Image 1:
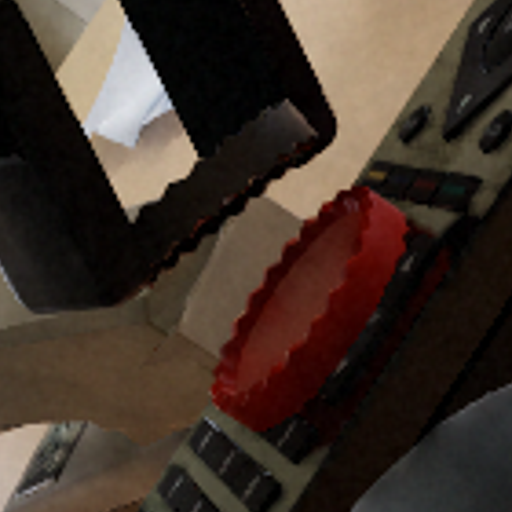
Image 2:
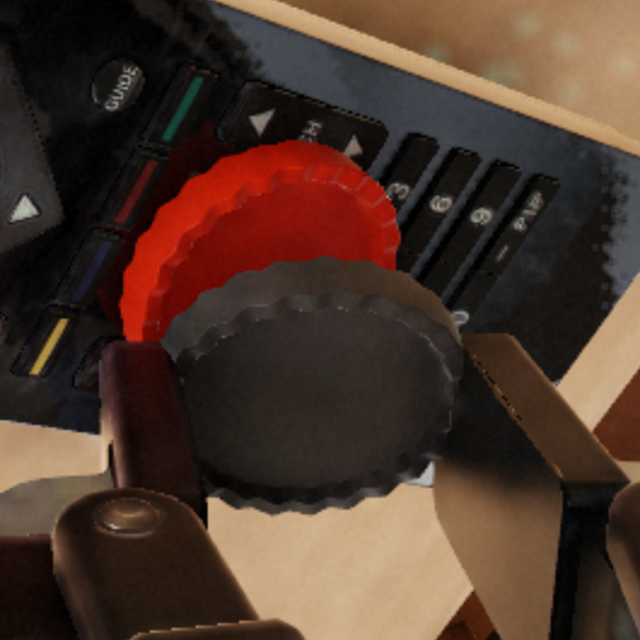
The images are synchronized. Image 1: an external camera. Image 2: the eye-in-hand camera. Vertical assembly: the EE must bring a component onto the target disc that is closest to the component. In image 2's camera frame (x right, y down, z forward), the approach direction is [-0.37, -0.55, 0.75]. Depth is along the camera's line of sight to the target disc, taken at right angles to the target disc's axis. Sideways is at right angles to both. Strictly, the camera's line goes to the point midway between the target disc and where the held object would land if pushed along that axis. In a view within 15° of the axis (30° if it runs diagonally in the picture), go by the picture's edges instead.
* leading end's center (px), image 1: (218, 225)
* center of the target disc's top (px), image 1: (286, 294)
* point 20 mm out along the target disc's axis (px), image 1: (154, 205)
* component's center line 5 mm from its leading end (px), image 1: (192, 194)
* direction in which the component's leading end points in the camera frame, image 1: [0.63, 0.77, -0.02]
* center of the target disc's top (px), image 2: (275, 293)
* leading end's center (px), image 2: (302, 370)
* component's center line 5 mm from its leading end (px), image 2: (309, 404)
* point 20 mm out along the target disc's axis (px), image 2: (376, 402)
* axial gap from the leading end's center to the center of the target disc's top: 11 mm
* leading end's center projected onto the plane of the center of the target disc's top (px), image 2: (247, 309)
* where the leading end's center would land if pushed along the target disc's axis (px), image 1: (292, 275)
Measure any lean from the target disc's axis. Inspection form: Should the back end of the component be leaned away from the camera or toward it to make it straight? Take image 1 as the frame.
The back end should be leaned 16° toward the camera.
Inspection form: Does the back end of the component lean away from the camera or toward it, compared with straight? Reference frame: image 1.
The back end leans 16° away from the camera.
